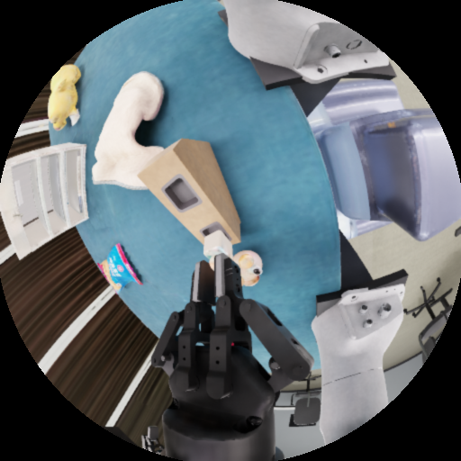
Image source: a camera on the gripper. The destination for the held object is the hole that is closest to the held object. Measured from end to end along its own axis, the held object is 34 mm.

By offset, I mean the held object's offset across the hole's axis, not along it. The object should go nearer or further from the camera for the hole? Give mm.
Further, 18.8 mm.
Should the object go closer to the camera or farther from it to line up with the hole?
Farther
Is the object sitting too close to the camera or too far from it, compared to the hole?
Too close
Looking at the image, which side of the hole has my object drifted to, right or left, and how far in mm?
Right, 3.7 mm
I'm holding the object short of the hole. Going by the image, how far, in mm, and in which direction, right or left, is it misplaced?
3.7 mm, right
